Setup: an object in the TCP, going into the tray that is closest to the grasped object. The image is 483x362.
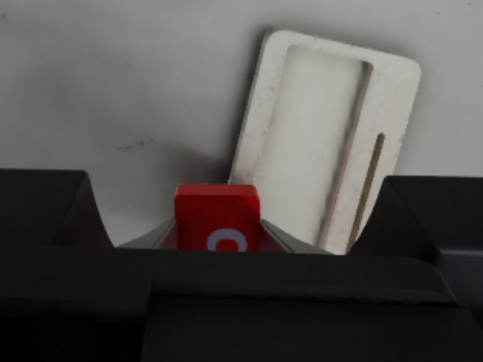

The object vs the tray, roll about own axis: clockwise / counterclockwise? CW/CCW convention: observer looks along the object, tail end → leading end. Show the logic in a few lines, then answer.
Across its leading end, its midline runs from (176,224) to (258,225)
Matched to the tray, that would run from (177,214) to (257,235)
So it's rolled about 14° counterclockwise
So: Counterclockwise
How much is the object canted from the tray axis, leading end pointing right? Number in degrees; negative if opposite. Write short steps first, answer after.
Leading end at (217,225)
10 mm back along its center line: (217,240)
If it were straight, that would be at (217,244)
The difference has a component of 0.8 px right
At about 2.74 px/mm, that's 0.8 / 2.74 = 0.3 mm
Its tail end leans asin(0.3 / 10) = 2° that way, so its leading end points left
So: -2
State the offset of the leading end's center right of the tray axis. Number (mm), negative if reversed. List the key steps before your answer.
Leading end at (217,225), tray at (299,175)
Gap along the axis ≈ 10.0 mm
Pushed straight in, it lands at (216,208)
Its miss has a component of 87.8 px left
Scale that way ≈ 2.45 px/mm
Offset = 87.8 / 2.45 = 35.8 mm
So: -35.8
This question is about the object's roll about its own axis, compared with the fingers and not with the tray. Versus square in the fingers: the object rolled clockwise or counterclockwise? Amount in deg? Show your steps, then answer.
Across its leading end, its midline runs from (176,224) to (258,225)
Square in the fingers, that would run from (176,224) to (258,226)
So it's rolled about 1° counterclockwise
So: 1° counterclockwise
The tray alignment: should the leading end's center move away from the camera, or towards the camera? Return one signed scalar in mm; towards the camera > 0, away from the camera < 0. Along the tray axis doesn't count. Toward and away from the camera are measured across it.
8.2
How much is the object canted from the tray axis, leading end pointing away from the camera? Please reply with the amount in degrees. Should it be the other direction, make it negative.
7
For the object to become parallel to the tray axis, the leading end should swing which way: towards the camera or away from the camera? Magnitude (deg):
7° towards
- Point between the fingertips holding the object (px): (214,228)
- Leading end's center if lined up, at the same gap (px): (305,189)
